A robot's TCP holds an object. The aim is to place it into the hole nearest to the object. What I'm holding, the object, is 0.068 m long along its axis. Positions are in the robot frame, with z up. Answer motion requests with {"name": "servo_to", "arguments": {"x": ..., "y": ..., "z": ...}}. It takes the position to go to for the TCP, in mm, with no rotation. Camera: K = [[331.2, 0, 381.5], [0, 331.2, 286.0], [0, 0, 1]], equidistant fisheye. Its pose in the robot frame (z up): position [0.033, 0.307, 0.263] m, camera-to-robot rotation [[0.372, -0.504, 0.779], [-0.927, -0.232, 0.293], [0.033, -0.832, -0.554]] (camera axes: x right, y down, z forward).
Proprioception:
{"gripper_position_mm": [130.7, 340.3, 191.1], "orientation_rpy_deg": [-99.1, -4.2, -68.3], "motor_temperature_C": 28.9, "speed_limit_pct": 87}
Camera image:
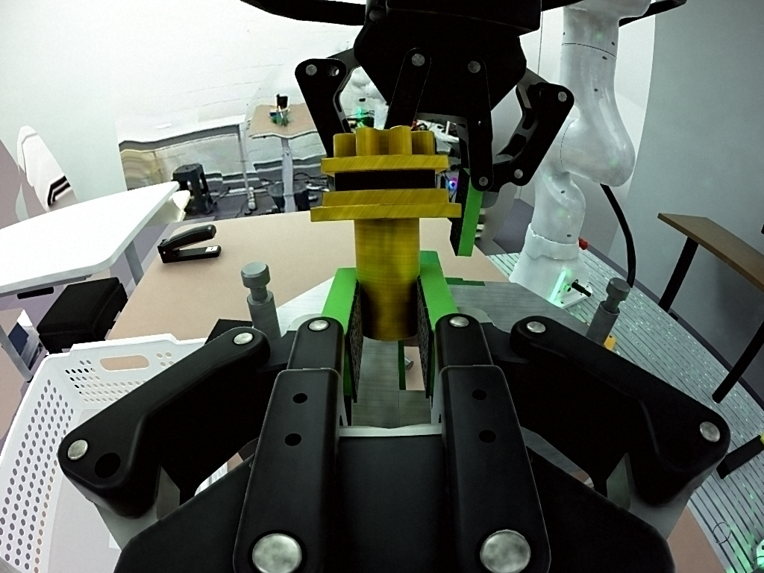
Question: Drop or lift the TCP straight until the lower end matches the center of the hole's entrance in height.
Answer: {"name": "servo_to", "arguments": {"x": 130.7, "y": 340.3, "z": 177.8}}
